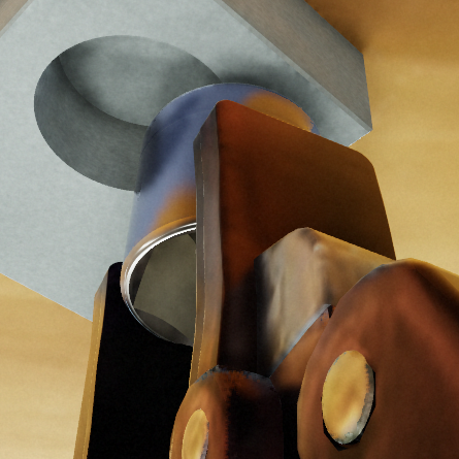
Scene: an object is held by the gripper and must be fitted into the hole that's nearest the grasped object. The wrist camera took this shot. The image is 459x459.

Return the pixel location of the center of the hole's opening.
(135, 120)
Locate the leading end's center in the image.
(233, 150)
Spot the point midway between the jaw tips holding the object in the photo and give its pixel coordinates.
(224, 225)
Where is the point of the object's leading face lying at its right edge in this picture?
(320, 160)
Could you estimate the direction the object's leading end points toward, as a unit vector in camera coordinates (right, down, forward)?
[0.00, -0.68, 0.73]
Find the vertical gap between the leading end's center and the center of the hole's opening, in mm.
2.2 mm
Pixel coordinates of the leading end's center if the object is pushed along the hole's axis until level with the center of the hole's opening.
(234, 140)
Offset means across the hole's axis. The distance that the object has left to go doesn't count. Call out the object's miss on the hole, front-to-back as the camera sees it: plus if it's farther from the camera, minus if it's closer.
+1.1 mm
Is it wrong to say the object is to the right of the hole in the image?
No
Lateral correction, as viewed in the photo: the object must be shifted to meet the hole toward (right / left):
Left
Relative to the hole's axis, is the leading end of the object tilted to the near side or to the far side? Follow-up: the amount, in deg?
Far side, 1°
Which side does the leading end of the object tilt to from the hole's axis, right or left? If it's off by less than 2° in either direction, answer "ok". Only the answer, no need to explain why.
ok
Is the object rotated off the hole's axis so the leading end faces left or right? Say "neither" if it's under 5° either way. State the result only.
neither
